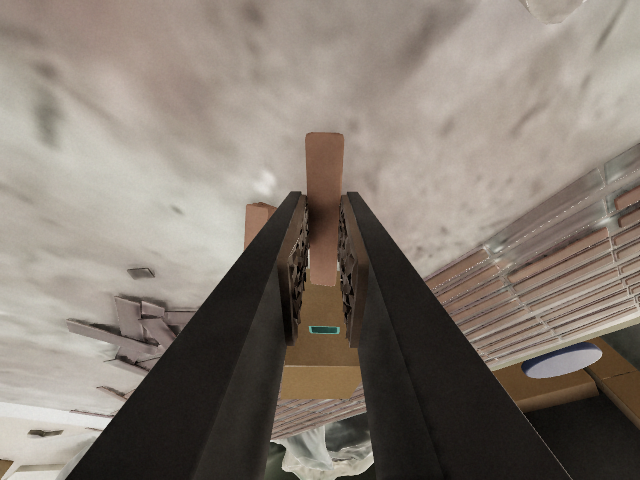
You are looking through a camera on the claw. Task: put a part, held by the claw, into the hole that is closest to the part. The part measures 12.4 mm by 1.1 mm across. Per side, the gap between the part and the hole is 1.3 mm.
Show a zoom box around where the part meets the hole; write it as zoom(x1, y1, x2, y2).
zoom(230, 200, 400, 370)
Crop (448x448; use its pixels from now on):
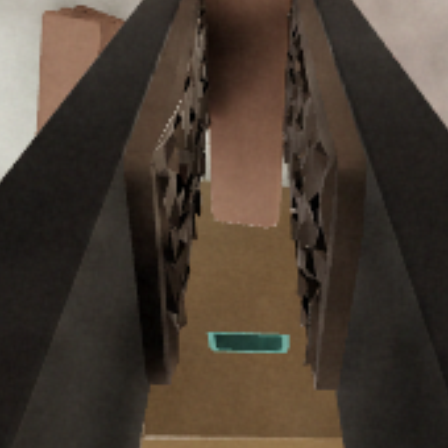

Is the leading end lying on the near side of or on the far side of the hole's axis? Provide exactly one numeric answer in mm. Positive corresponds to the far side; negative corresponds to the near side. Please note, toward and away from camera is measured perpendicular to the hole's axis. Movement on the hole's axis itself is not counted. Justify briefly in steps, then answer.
Leading end at [244, 224], hole at [249, 342]
Gap along the axis ≈ 31.7 mm
Pushed straight in, it lands at [221, 323]
Its miss has a component of 10.0 px to the far side
Scale that way ≈ 4.27 px/mm
Offset = 10.0 / 4.27 = 2.3 mm
=> 2.3

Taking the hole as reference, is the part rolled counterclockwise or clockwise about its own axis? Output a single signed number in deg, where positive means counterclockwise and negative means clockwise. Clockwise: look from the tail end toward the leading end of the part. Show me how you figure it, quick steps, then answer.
Across its leading end, its midline runs from [212, 220] to [277, 228]
Matched to the hole, that would run from [212, 225] to [277, 223]
So it's rolled about 13° clockwise
=> -13

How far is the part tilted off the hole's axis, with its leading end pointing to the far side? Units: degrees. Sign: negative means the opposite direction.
0

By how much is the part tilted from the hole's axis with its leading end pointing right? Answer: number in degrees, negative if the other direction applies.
9

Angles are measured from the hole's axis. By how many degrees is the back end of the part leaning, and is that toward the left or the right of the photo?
9°, toward the left.

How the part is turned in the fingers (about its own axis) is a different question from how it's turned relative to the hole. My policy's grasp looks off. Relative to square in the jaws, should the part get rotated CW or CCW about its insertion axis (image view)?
CCW

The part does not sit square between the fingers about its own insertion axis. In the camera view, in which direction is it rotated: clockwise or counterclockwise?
Clockwise

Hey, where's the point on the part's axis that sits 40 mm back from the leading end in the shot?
[246, 24]

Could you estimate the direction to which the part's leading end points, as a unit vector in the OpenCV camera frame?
[0.00, 0.83, 0.56]
